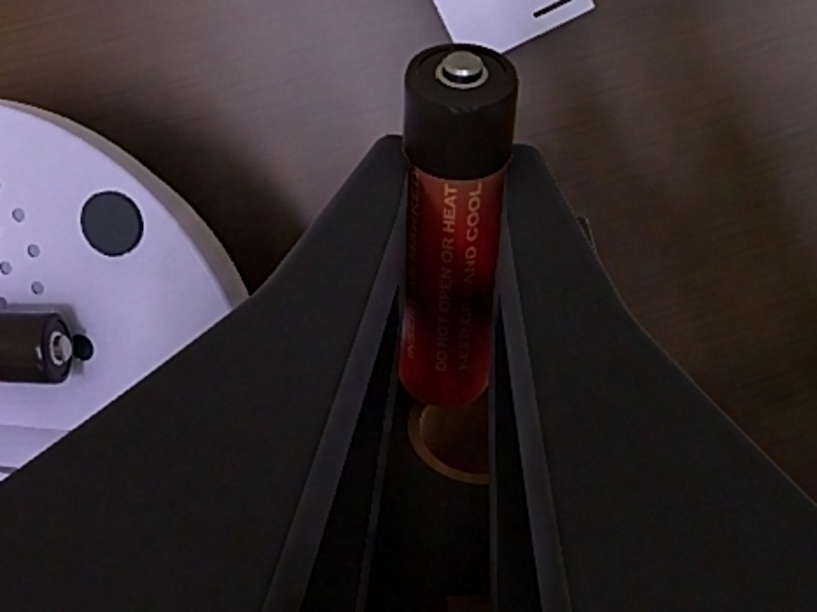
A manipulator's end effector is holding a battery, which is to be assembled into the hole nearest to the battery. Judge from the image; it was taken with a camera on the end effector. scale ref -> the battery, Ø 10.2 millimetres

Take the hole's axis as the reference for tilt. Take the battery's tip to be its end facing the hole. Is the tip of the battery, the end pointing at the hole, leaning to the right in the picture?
Yes
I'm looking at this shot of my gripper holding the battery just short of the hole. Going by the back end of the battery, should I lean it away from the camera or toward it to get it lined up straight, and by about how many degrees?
Away from the camera, 2°
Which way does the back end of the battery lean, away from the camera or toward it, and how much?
Toward the camera, 2 degrees.
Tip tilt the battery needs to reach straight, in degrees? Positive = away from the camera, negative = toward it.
-2°
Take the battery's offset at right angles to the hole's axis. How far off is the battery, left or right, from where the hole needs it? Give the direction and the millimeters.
4.8 mm left
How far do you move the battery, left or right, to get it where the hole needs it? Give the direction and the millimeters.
4.8 mm right
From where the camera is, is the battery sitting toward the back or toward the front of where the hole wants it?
back
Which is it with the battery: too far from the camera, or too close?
Too far from the camera, 6.4 mm.
